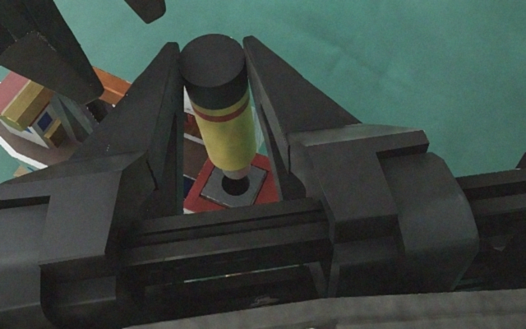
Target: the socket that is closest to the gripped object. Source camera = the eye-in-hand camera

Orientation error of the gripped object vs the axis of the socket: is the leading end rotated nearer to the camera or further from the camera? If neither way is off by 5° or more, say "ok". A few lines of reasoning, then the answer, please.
Leading end at (236, 168)
50 mm back along its center line: (224, 114)
If it were straight, that would be at (234, 111)
The difference has a component of 1.7 px nearer to the camera
At about 2.13 px/mm, that's 1.7 / 2.13 = 0.8 mm
Its tail end leans asin(0.8 / 50) = 1° that way, so its leading end points further from the camera
So: ok
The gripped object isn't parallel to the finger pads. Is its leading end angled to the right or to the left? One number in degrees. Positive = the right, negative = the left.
2
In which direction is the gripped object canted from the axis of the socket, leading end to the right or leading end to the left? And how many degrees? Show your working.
Leading end at (236, 168)
50 mm back along its center line: (224, 114)
If it were straight, that would be at (234, 111)
The difference has a component of 10.5 px to the left
At about 2.56 px/mm, that's 10.5 / 2.56 = 4.1 mm
Its tail end leans asin(4.1 / 50) = 5° that way, so its leading end points to the right
So: 5° right
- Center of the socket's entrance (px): (235, 182)
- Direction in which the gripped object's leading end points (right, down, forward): [0.05, 0.44, 0.90]
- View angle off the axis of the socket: 25°
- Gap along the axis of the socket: 13.6 mm
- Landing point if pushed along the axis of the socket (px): (237, 180)
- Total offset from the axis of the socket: 1.7 mm
